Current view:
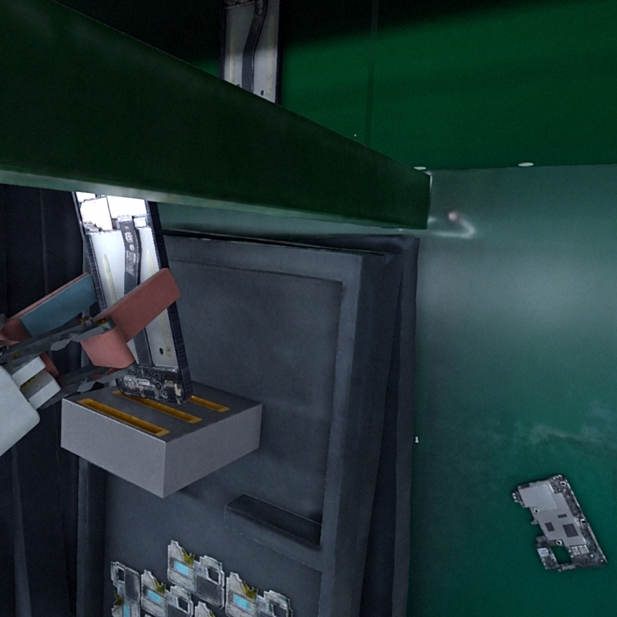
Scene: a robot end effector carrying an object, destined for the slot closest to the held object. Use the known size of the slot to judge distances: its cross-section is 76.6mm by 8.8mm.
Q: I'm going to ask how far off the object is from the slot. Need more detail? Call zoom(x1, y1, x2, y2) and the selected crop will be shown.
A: zoom(0, 140, 340, 480)
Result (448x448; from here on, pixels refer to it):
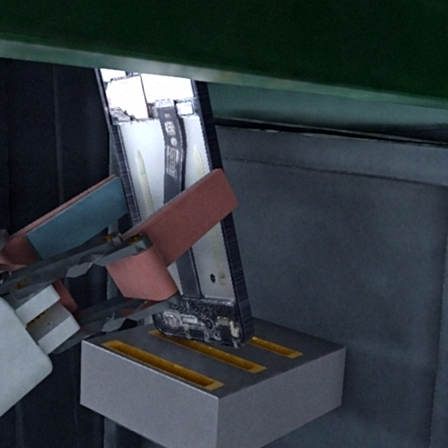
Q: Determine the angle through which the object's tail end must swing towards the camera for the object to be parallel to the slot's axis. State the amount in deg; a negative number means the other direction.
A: 0
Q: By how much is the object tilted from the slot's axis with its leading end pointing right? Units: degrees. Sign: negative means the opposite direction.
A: 13
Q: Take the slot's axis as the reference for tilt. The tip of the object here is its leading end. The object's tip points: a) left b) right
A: b
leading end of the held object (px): [204, 339]
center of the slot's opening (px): [203, 349]
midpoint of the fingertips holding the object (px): [185, 179]
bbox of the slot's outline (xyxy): [152, 330, 259, 370]
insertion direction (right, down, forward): [-0.10, 0.98, 0.16]
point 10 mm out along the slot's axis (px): [204, 332]
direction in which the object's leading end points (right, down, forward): [0.13, 0.97, 0.22]
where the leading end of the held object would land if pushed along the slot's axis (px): [203, 349]
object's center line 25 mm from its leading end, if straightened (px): [206, 296]
